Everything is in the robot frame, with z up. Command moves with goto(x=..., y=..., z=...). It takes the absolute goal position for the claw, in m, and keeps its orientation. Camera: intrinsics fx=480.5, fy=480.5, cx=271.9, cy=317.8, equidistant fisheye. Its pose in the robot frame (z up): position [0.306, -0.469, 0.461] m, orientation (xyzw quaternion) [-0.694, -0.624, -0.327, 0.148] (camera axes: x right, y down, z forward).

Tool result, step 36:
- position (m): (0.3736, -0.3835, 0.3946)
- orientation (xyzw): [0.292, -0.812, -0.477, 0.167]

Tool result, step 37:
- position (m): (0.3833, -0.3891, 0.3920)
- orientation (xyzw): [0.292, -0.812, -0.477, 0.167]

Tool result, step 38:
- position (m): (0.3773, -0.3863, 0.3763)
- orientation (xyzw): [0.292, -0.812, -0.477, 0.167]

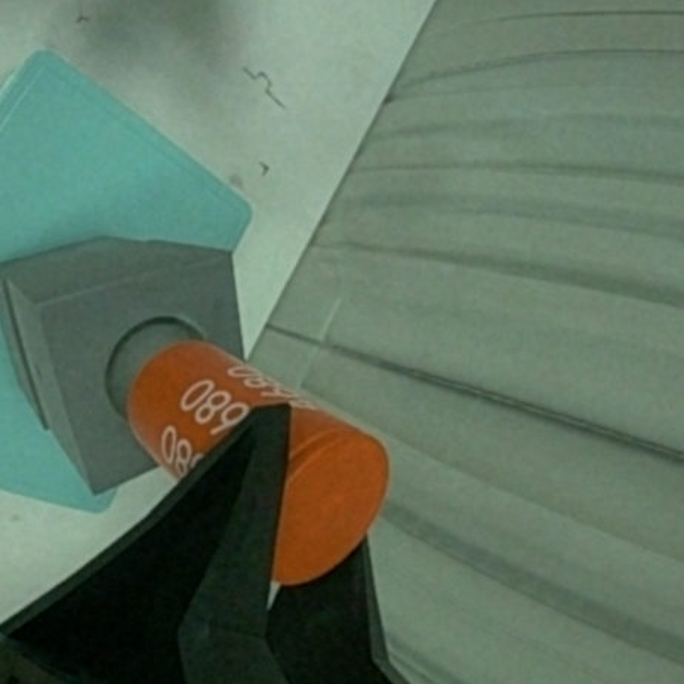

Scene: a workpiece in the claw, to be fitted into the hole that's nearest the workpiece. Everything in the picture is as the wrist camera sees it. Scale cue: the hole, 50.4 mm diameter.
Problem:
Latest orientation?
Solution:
[0.292, -0.812, -0.477, 0.167]

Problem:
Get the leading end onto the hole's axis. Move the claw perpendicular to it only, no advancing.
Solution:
goto(x=0.3789, y=-0.3799, z=0.3763)

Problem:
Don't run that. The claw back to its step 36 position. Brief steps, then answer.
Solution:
Now at (0.3773, -0.3863, 0.3763)
Move by (-0.0037, 0.0028, 0.0183)
x: 0.3773 - 0.0037 = 0.3736
y: -0.3863 + 0.0028 = -0.3835
z: 0.3763 + 0.0183 = 0.3946
=> goto(x=0.3736, y=-0.3835, z=0.3946)

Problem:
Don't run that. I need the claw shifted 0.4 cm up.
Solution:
goto(x=0.3773, y=-0.3863, z=0.3803)
